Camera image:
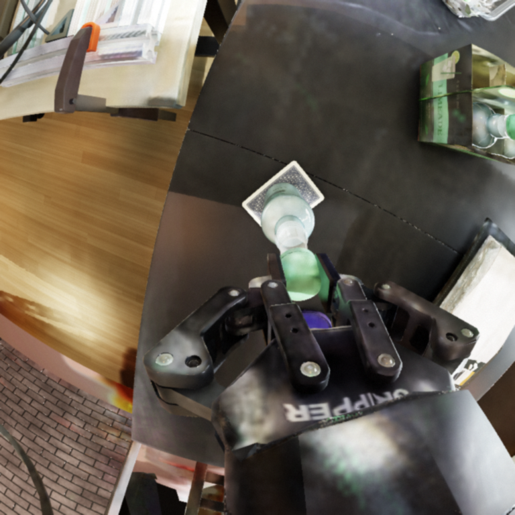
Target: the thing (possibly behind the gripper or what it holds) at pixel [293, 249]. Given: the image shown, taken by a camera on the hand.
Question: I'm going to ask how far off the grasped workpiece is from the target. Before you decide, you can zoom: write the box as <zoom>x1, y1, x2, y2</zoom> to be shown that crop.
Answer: <zoom>240, 220, 340, 320</zoom>
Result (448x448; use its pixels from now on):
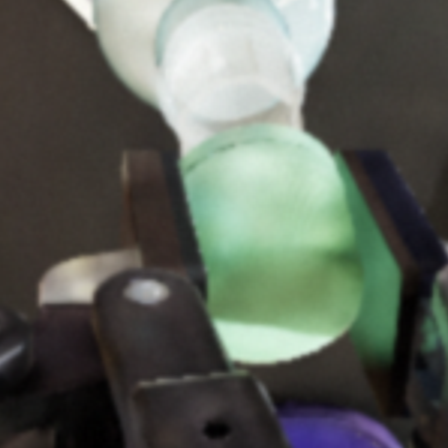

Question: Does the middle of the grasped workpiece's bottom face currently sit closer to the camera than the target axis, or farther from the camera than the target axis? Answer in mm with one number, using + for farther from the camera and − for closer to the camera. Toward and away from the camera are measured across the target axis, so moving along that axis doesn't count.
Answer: 1.9

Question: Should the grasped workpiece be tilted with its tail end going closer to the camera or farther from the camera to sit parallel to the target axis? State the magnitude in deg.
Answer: 19° closer

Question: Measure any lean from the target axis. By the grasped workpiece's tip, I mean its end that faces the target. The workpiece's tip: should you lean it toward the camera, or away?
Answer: away

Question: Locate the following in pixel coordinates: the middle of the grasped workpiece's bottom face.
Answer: (252, 188)

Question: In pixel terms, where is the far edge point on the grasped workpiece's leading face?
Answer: (264, 244)

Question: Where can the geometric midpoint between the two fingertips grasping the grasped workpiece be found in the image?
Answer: (251, 212)

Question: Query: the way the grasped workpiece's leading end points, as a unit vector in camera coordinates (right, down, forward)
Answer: [-0.03, -0.68, 0.73]

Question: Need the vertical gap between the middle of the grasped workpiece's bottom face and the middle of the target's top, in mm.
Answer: 15.4

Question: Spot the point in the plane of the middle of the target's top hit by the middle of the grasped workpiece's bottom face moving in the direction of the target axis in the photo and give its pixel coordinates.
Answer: (243, 145)

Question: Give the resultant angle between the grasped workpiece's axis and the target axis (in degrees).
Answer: 19
